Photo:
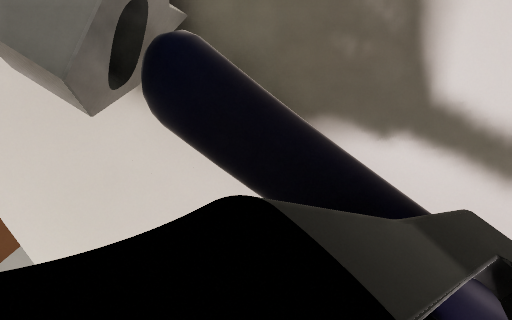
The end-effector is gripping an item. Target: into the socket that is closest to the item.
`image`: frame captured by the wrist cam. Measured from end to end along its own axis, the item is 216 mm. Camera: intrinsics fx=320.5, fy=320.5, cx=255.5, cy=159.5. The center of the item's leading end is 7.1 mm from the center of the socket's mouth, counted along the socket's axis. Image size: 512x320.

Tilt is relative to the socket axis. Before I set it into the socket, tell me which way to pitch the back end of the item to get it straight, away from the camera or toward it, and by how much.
Away from the camera by 17°

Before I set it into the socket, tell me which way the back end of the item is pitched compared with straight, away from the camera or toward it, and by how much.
Toward the camera by 17°
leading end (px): (151, 63)
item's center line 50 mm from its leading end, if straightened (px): (313, 165)
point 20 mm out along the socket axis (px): (194, 89)

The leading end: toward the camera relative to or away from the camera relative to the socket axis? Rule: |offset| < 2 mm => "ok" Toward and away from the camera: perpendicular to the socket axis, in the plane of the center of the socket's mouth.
ok
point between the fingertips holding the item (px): (452, 263)
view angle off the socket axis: 65°
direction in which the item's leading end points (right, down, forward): [-0.77, -0.58, 0.24]
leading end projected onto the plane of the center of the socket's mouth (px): (128, 48)
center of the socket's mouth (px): (128, 47)
